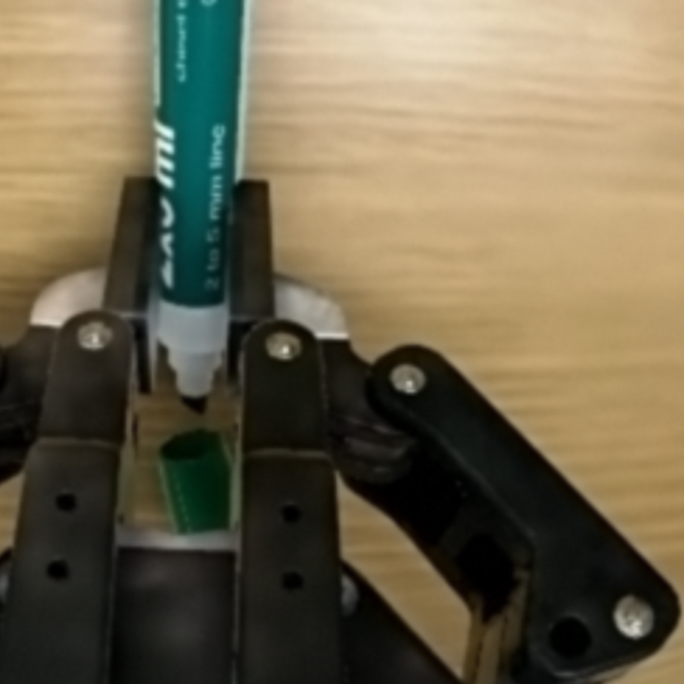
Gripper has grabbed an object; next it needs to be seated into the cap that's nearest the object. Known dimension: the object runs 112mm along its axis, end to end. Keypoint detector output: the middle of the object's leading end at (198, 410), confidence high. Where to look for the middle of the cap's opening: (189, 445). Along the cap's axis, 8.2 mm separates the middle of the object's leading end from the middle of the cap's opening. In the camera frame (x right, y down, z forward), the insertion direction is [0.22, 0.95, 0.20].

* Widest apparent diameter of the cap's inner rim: 59 px
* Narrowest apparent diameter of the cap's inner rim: 28 px
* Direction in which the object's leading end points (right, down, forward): [-0.04, 0.95, 0.32]
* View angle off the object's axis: 55.7°
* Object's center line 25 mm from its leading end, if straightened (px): (171, 309)
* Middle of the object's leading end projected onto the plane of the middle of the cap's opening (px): (206, 441)

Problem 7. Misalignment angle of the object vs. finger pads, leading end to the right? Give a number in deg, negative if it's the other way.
+0.9

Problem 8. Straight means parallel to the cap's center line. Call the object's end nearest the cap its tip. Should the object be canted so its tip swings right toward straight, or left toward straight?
Right

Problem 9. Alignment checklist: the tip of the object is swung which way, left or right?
left

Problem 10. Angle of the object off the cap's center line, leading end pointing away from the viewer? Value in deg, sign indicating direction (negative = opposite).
+9.3

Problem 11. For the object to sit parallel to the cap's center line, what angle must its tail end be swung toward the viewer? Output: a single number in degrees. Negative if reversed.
-9.3
